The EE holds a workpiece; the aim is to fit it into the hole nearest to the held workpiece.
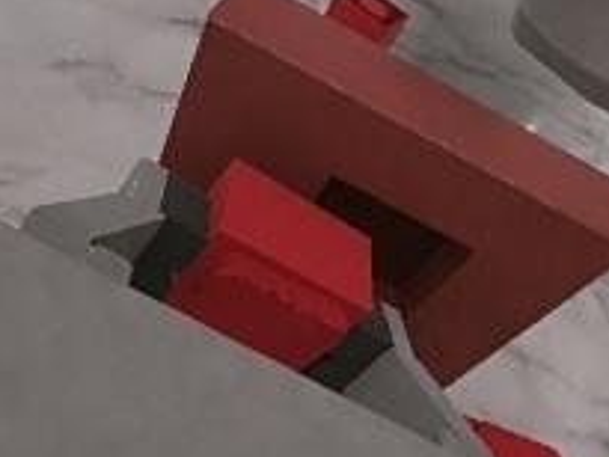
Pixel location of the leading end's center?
(260, 245)
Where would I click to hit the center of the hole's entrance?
(364, 261)
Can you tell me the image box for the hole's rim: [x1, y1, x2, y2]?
[268, 173, 477, 333]
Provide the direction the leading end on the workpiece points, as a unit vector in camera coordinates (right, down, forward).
[0.09, -0.71, 0.70]
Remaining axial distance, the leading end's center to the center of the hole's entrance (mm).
6 mm
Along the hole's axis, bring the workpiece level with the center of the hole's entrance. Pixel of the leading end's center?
(269, 225)
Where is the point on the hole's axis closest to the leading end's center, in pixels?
(359, 283)
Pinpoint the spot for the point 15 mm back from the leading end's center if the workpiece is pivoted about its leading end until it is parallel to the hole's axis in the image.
(238, 298)
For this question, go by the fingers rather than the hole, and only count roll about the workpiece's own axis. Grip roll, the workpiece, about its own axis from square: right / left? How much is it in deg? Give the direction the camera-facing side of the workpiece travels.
2° left
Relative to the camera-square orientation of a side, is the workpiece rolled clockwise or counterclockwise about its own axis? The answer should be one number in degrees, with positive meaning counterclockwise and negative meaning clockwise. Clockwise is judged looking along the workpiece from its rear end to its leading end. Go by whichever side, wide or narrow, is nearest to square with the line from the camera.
-27
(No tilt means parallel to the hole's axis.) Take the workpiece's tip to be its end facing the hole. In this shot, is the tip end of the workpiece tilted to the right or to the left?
It's tilted to the left.
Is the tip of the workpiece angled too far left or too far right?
Too far left
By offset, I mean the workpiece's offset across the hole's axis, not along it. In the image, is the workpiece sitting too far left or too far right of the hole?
Left
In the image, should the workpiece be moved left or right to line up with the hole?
Right
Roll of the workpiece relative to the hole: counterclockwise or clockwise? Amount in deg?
11° clockwise
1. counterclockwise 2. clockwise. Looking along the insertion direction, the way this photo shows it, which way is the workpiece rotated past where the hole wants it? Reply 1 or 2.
2
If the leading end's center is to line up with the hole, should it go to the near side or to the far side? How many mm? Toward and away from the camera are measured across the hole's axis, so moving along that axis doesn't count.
1 mm to the far side
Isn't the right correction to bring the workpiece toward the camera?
No
